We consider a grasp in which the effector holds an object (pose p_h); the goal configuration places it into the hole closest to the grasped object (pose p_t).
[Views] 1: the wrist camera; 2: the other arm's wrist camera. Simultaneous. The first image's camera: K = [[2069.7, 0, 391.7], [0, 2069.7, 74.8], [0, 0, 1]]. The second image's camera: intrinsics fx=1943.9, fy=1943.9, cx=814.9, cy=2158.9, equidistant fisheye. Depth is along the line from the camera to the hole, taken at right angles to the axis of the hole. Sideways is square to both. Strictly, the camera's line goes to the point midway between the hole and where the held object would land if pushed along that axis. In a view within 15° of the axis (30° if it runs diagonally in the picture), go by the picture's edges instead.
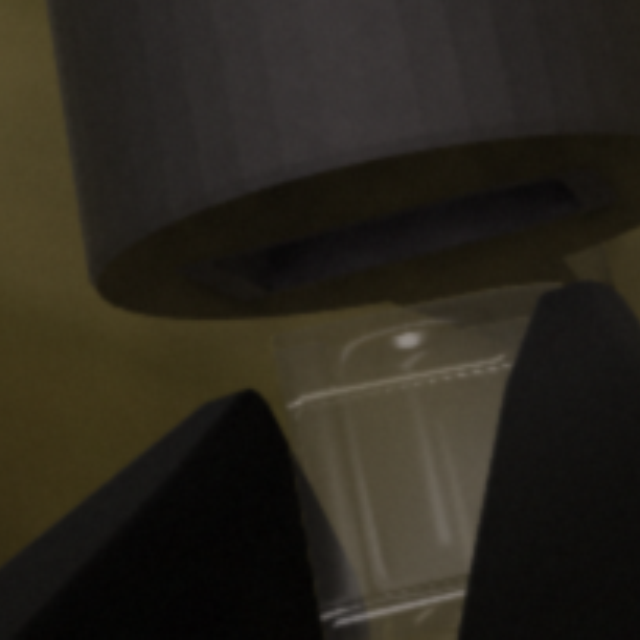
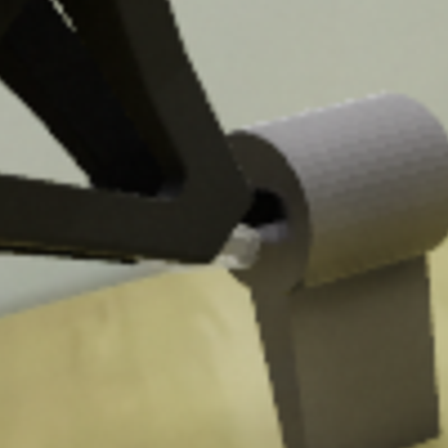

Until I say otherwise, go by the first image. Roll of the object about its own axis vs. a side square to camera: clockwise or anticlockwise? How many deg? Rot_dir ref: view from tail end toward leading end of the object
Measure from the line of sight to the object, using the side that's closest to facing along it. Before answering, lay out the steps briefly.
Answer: Across its leading end, its midline runs from [276, 357] to [567, 294]
Square to the camera, that would run from [276, 359] to [567, 292]
So it's rolled about 2° clockwise
=> 2° clockwise
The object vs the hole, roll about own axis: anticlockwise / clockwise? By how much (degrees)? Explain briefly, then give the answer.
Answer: Across its leading end, its midline runs from [276, 357] to [567, 294]
Matched to the hole, that would run from [285, 372] to [563, 278]
So it's rolled about 14° clockwise
=> 14° clockwise
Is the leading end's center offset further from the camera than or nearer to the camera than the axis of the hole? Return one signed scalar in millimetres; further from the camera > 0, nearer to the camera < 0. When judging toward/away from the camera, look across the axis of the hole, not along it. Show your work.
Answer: The first image: leading end at [422, 325], hole at [404, 236]
The second image: leading end at [233, 239], hole at [254, 214]
Let g be the gap along the axis, d the offset away from the first image's camera, and s the offset to the right in the first image
s ≈ 0.0 mm
In the first image it looks 4.7 mm out along the axis: 0.97 g + 0.23 d = 4.7
In the second image it looks 3.3 mm across the axis (down is positive): 0.9 d + 0.43 s = 3.3
Solving: g = 4.0 mm, d = 3.7 mm
=> 3.7
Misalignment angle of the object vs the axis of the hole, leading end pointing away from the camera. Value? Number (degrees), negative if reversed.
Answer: 16
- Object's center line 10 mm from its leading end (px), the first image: [463, 503]
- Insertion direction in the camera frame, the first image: [-0.19, -0.93, 0.30]
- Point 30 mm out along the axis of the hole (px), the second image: [88, 268]
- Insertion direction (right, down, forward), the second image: [0.70, -0.67, 0.25]
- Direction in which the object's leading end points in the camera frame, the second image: [0.61, -0.61, 0.51]
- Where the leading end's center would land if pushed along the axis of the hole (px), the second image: [254, 232]
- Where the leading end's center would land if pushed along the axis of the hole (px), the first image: [407, 251]
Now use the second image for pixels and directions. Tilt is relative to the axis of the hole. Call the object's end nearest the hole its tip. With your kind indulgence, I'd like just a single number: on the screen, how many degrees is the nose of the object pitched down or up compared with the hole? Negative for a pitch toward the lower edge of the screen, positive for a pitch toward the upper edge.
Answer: -14°
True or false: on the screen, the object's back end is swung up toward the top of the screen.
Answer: True
